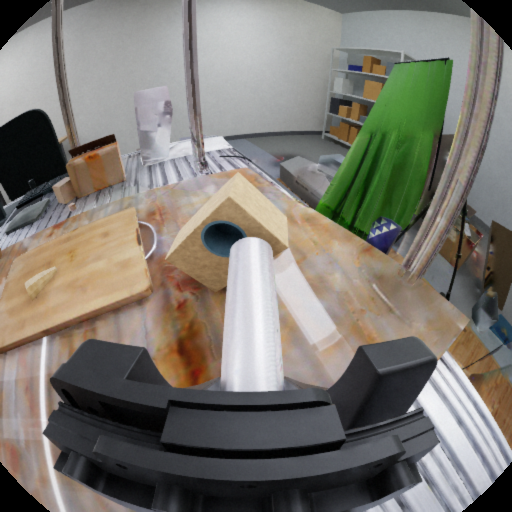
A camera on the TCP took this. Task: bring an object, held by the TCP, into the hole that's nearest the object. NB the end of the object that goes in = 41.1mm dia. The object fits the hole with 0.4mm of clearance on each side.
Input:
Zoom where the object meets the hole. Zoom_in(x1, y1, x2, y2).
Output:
zoom_in(140, 170, 390, 420)
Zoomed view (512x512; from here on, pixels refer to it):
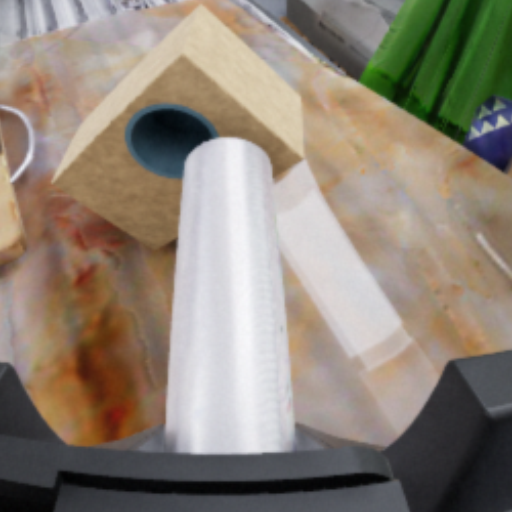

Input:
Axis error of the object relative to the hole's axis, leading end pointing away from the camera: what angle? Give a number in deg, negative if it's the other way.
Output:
0

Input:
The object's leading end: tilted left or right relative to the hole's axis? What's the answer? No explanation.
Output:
left
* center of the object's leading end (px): (227, 169)
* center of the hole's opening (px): (172, 143)
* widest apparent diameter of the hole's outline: 85 px
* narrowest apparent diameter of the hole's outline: 64 px
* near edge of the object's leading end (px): (236, 136)
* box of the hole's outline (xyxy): [131, 108, 214, 174]
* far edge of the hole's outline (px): (167, 173)
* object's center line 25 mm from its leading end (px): (228, 209)
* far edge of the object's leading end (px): (220, 198)
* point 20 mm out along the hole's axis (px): (164, 171)
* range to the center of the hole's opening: 22.9 cm
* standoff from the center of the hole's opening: 12.0 mm
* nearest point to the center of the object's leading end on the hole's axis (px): (167, 160)
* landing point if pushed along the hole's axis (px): (230, 152)
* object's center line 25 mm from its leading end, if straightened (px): (222, 208)
